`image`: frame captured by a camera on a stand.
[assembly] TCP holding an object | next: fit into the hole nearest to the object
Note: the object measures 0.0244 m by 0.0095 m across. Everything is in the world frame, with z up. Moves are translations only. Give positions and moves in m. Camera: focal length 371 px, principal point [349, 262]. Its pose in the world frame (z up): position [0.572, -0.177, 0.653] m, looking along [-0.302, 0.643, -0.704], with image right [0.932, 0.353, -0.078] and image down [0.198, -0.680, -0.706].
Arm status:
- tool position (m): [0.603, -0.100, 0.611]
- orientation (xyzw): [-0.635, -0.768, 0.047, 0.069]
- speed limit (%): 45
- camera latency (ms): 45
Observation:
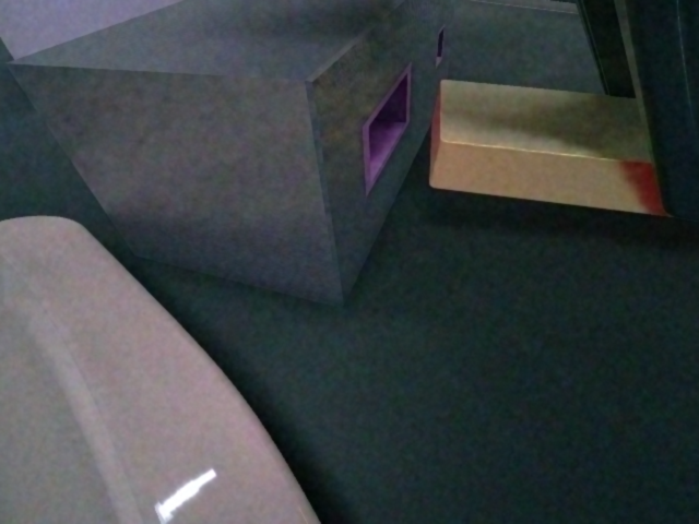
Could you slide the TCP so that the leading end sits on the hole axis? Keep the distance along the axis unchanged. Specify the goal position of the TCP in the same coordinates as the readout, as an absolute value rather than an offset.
[0.603, -0.100, 0.611]
